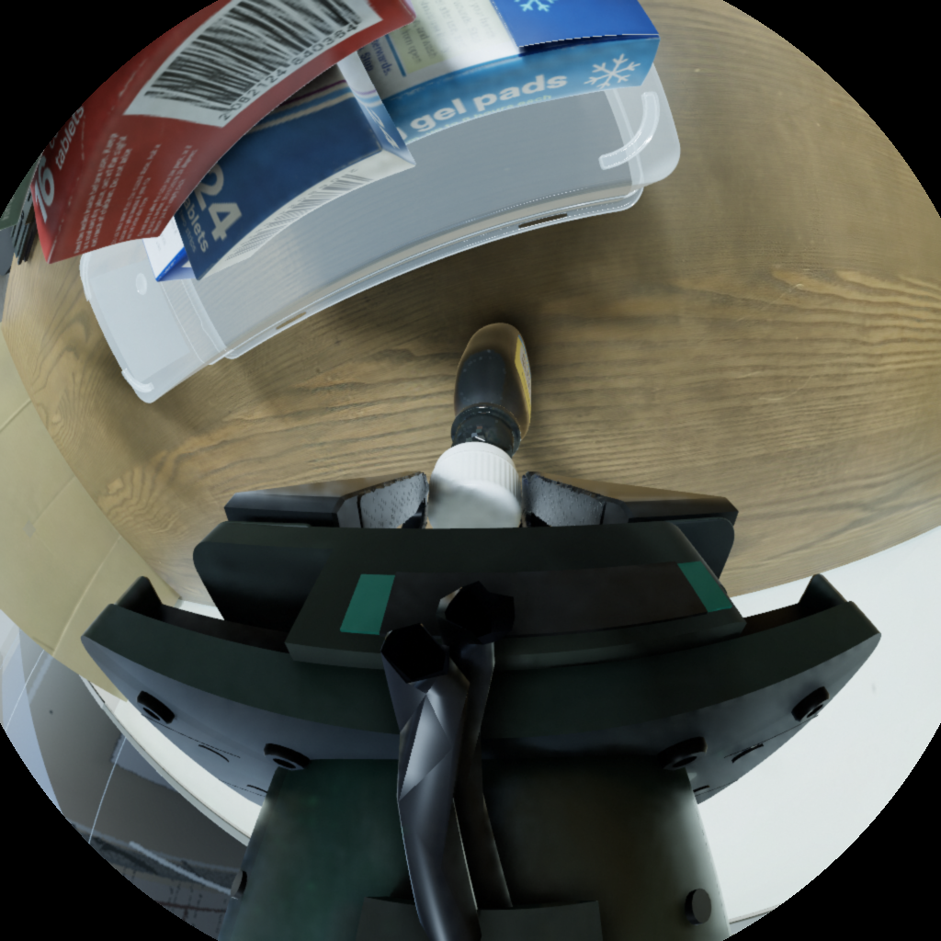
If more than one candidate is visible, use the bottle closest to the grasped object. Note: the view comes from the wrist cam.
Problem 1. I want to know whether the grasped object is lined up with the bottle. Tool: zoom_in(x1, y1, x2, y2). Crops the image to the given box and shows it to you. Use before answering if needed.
zoom_in(380, 380, 560, 560)
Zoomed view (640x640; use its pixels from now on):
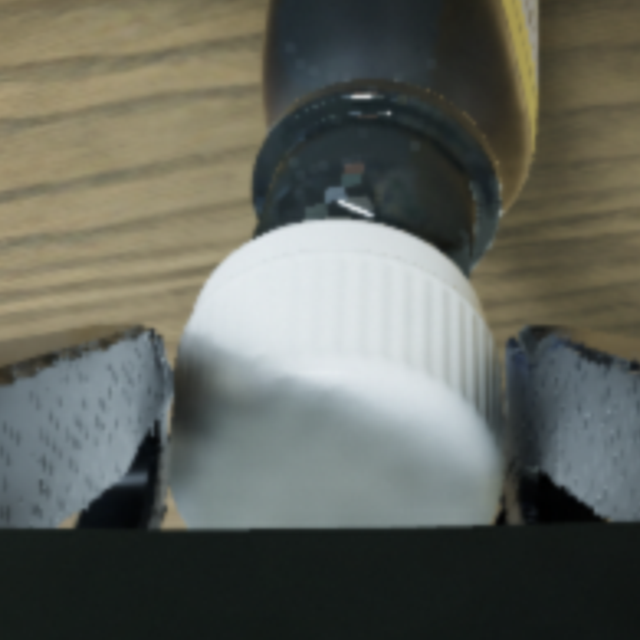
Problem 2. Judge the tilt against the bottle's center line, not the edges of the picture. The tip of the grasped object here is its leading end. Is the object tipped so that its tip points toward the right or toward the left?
Its tip points toward the left.
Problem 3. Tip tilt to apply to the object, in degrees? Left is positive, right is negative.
-7°
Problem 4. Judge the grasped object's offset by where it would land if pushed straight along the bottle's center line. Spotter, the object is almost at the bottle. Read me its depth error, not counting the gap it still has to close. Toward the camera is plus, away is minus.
+2.4 mm
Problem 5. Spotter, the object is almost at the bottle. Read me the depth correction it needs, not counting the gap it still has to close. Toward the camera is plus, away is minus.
-2.4 mm
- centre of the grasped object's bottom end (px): (338, 338)
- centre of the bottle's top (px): (357, 277)
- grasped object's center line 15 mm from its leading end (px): (336, 445)
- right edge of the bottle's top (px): (467, 303)
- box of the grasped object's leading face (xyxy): [191, 216, 485, 445]
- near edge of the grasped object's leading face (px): (366, 218)
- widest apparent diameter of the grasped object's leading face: 294 px
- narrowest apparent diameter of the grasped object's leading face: 228 px
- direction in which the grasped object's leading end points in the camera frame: [0.03, -0.62, 0.78]
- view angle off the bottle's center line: 37°
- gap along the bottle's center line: 13.4 mm
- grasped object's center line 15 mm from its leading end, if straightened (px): (314, 444)
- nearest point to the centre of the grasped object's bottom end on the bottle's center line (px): (338, 357)
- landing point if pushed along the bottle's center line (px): (357, 259)
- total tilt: 8°
